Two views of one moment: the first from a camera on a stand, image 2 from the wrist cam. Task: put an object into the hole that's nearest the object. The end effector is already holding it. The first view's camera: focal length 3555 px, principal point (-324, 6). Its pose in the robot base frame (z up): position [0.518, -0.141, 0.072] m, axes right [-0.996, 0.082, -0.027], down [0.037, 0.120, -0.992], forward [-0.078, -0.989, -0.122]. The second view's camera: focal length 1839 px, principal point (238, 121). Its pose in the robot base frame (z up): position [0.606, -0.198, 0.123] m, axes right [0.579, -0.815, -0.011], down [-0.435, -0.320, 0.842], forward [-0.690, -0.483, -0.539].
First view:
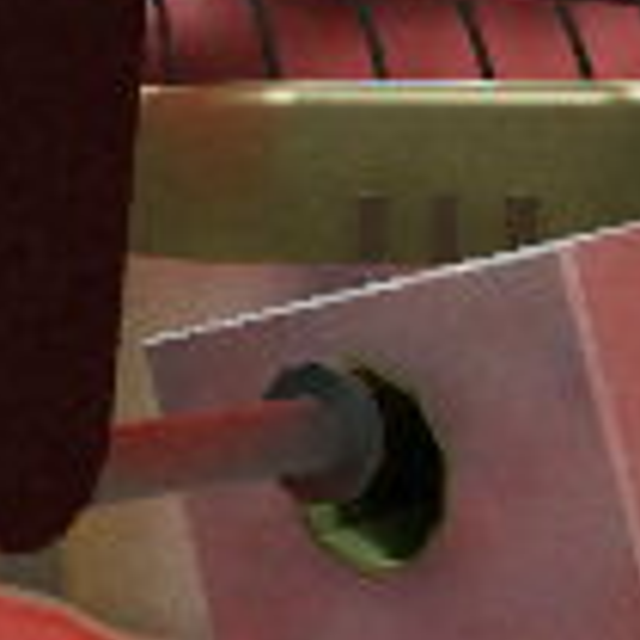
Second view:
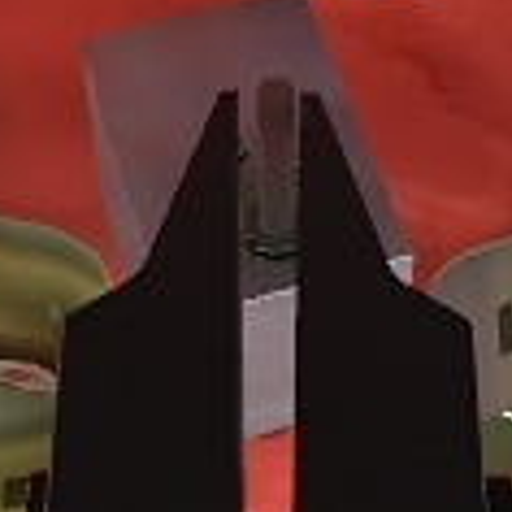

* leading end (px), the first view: (346, 428)
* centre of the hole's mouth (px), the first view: (366, 468)
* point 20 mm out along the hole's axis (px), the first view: (62, 556)
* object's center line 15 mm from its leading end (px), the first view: (122, 464)
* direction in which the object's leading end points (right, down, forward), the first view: [0.75, -0.02, 0.66]
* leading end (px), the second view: (275, 232)
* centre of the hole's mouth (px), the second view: (278, 221)
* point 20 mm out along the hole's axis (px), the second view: (280, 115)
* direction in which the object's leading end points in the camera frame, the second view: [0.02, 0.47, 0.88]
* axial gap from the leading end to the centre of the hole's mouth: 2 mm
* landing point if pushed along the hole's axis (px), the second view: (275, 240)
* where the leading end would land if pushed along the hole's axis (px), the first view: (370, 421)

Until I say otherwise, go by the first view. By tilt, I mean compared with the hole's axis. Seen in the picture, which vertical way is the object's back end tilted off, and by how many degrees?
Up, 4°

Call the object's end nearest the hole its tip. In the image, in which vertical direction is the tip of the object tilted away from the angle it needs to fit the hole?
Down

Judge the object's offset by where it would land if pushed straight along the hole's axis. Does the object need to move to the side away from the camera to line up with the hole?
Yes

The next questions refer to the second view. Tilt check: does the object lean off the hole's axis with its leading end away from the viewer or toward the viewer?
away

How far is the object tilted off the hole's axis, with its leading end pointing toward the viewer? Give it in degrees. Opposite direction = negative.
-5
